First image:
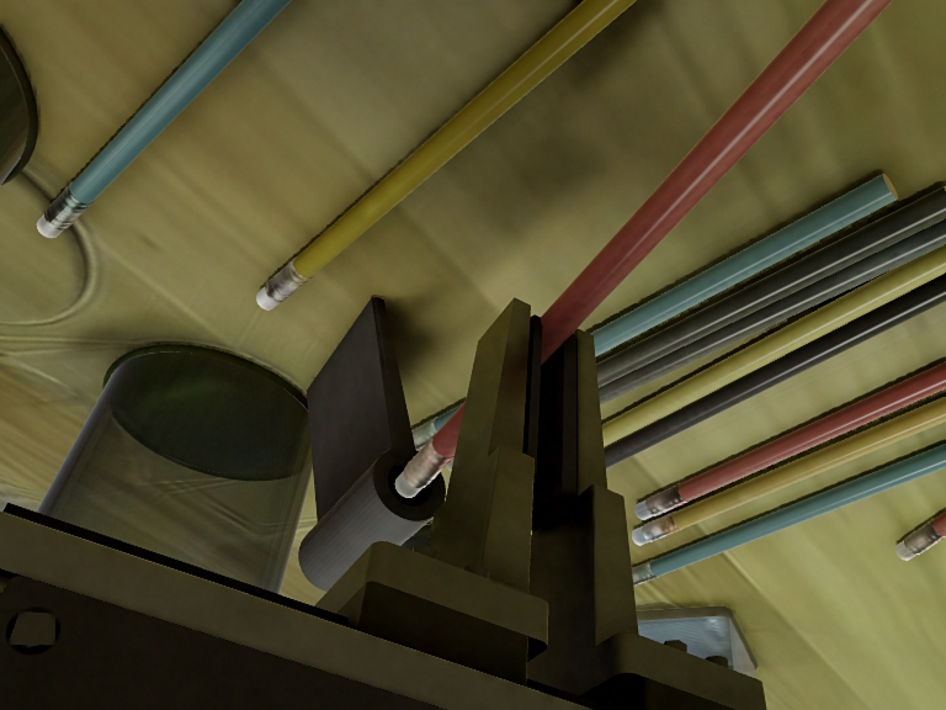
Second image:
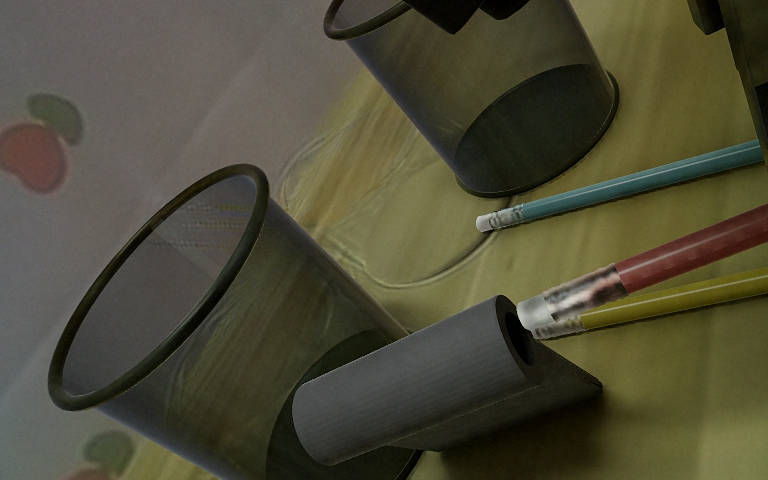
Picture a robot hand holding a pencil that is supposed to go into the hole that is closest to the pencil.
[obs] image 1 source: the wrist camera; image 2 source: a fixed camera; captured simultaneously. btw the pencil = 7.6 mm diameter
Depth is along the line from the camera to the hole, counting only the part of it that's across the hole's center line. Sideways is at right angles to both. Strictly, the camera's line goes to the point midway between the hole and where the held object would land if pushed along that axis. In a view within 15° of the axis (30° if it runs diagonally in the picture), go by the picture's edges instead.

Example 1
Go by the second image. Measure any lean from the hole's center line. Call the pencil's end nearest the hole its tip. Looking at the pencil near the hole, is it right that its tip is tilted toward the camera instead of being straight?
Yes

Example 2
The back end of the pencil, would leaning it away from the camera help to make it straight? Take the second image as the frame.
No

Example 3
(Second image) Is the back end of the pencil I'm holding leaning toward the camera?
No.

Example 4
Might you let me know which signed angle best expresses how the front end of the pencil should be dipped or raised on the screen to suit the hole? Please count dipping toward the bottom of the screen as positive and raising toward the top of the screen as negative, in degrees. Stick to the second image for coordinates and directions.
+2°

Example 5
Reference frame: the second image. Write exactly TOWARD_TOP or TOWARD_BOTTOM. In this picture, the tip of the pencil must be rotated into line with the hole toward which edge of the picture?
TOWARD_BOTTOM

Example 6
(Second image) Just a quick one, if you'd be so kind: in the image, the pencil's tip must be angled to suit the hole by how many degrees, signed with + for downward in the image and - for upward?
+2°

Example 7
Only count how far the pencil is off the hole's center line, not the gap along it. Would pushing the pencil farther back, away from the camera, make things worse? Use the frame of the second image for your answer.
No

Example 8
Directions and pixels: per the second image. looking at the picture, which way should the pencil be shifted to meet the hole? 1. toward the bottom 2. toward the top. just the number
1

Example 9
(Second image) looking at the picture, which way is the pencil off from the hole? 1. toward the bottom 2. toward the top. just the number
2
